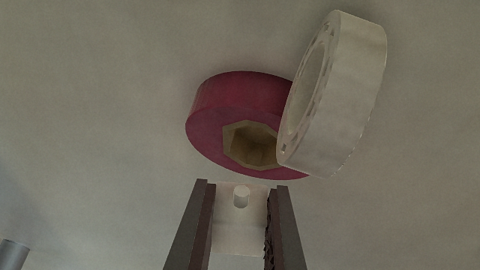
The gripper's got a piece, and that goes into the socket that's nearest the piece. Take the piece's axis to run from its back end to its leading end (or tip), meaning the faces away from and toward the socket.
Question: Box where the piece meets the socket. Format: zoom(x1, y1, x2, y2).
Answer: zoom(140, 50, 360, 270)
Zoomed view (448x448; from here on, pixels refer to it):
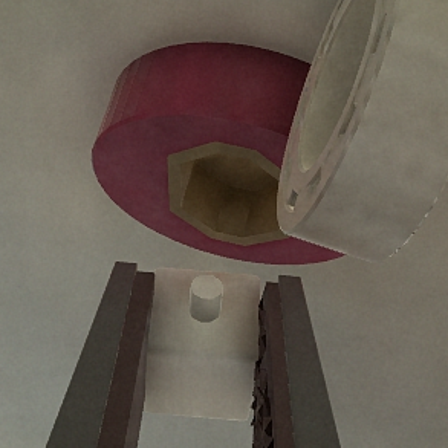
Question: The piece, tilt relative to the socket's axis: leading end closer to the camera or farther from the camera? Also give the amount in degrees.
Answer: Farther, 19°
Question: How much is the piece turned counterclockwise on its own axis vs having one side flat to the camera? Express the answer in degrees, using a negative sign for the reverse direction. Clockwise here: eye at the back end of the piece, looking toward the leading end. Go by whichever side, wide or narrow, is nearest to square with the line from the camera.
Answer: -1
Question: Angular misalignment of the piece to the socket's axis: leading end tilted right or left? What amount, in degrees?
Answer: Left, 8°
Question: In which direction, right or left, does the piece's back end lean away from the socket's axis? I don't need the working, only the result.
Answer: Right
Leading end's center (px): [204, 302]
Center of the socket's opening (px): [231, 198]
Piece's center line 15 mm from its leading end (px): [198, 376]
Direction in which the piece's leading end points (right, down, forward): [0.06, -0.67, 0.74]
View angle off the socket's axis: 62°
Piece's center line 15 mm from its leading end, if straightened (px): [182, 387]
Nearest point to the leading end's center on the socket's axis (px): [204, 302]
